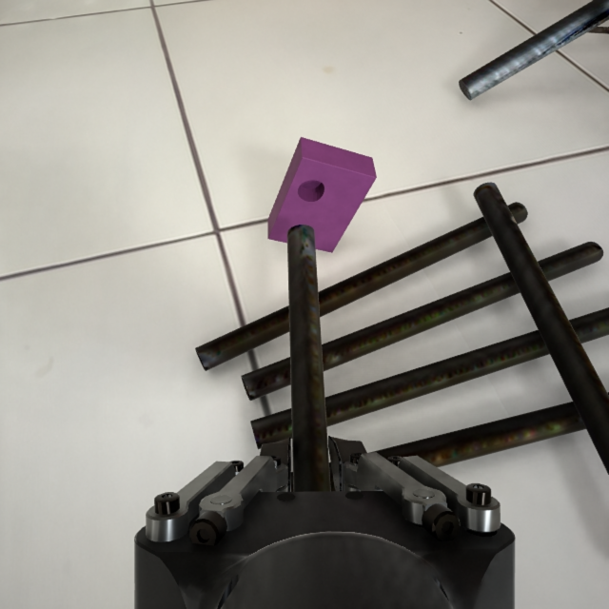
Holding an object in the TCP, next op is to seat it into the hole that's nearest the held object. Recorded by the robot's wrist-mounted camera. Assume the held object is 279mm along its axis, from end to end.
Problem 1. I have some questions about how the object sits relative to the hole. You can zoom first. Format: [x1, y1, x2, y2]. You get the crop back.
[200, 160, 360, 320]
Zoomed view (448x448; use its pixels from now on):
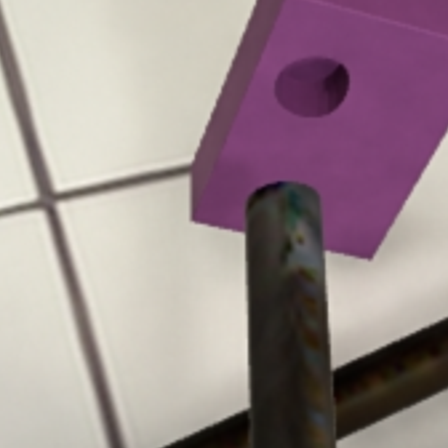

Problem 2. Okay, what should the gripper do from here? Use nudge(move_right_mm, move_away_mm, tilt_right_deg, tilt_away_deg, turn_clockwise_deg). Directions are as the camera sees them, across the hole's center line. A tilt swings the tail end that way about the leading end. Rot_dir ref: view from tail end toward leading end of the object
nudge(9.0, -4.5, 1, -3, 0)
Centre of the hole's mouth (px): (313, 87)
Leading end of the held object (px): (284, 207)
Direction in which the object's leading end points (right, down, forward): [-0.04, -0.84, 0.55]
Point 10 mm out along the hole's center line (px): (315, 115)
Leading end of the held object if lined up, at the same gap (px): (322, 190)
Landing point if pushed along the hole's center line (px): (278, 104)
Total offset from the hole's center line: 10.0 mm
